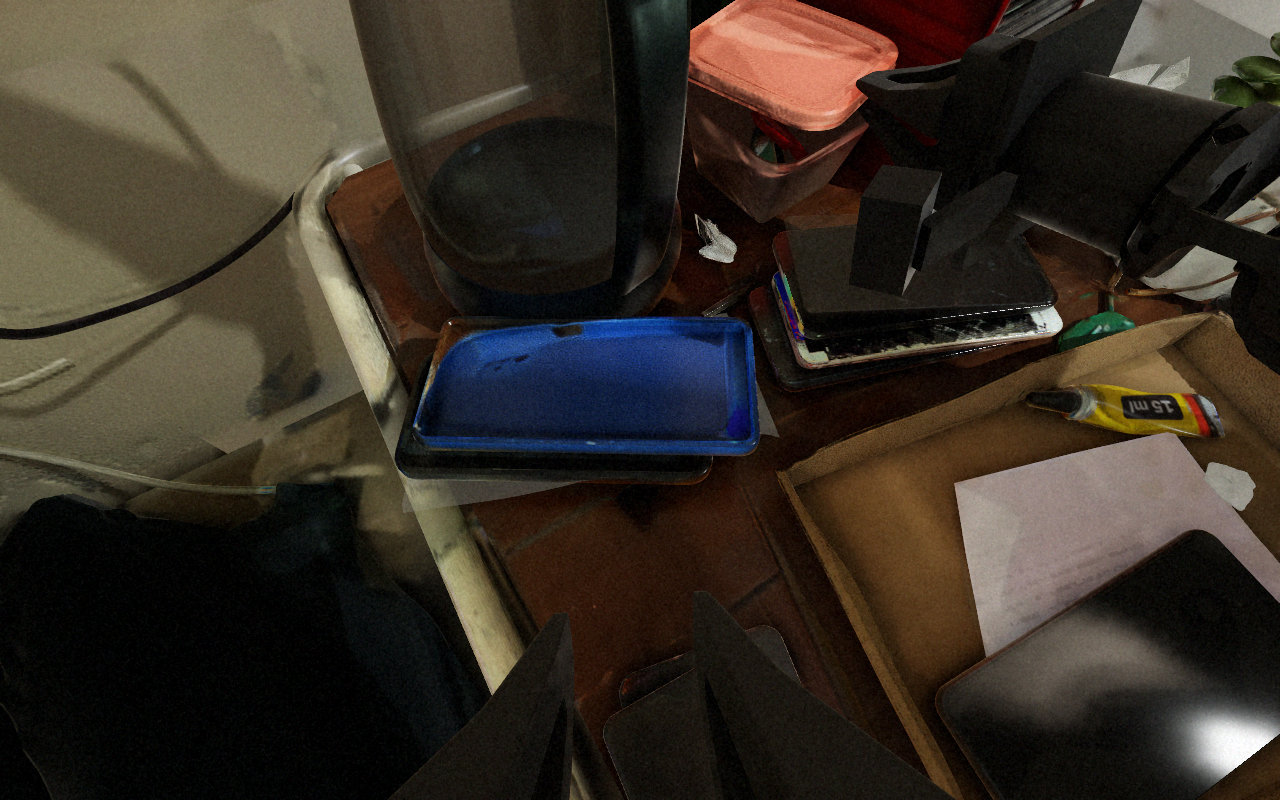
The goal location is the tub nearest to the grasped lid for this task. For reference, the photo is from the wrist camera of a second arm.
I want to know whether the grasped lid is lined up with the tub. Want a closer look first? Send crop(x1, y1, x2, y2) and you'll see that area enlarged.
crop(580, 0, 910, 330)
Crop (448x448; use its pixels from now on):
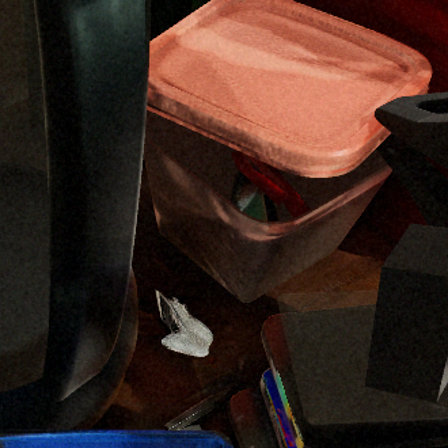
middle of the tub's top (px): (269, 134)
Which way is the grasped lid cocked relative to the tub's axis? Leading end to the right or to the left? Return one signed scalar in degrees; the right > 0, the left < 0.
-1
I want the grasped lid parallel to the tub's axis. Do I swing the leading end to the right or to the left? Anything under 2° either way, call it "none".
none
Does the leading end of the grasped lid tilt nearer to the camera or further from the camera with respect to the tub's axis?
nearer
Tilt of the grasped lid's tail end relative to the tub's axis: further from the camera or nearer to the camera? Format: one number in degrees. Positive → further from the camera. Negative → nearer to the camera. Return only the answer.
+3
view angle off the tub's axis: 58°
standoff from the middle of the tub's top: 27.4 mm
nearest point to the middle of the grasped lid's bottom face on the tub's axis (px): (283, 74)
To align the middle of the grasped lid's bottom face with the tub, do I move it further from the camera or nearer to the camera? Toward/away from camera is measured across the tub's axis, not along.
further
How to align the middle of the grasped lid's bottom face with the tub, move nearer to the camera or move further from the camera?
further
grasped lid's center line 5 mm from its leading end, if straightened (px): (279, 72)
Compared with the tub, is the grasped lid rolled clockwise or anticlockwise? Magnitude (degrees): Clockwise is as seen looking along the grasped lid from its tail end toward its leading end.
anticlockwise, 15°
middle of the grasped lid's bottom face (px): (277, 84)
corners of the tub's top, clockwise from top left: (120, 121), (269, 49), (423, 147), (269, 237)
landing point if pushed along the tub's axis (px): (264, 144)
